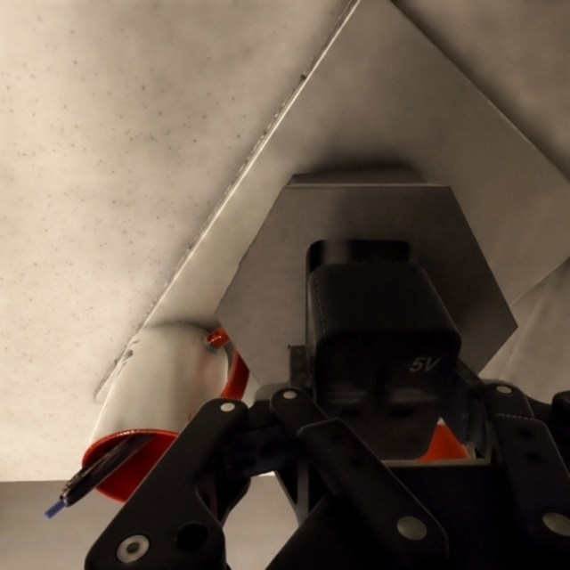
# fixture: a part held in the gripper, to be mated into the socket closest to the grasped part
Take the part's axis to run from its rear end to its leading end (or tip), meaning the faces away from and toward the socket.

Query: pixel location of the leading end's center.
(360,333)
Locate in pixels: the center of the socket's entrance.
(358,320)
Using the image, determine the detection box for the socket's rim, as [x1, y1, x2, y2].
[305, 238, 419, 396]
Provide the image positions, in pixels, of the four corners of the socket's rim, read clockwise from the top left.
(306,238), (419,240), (406,396), (305,389)
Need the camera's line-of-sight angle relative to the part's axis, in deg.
44
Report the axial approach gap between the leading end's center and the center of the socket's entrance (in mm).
17.7
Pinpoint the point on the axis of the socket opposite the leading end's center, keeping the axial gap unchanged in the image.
(359,334)
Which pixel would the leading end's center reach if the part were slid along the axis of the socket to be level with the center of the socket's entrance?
(359,319)
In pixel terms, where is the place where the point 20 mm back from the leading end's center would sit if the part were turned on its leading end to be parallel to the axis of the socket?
(362,352)
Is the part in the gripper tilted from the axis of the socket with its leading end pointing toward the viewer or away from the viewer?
toward
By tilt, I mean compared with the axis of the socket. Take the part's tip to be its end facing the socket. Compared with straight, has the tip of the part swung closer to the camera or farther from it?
closer
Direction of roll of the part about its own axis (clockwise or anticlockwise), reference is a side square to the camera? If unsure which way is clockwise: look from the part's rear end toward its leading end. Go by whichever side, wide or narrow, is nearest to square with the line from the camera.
clockwise
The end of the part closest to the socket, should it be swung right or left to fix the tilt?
It should be swung right.
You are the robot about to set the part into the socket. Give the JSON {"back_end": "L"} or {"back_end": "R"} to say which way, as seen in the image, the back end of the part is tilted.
{"back_end": "R"}
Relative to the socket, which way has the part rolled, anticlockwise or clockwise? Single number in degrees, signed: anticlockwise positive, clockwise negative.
0
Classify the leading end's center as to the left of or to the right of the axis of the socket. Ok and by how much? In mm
0.6 mm right
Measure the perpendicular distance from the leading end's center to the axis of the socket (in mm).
0.7
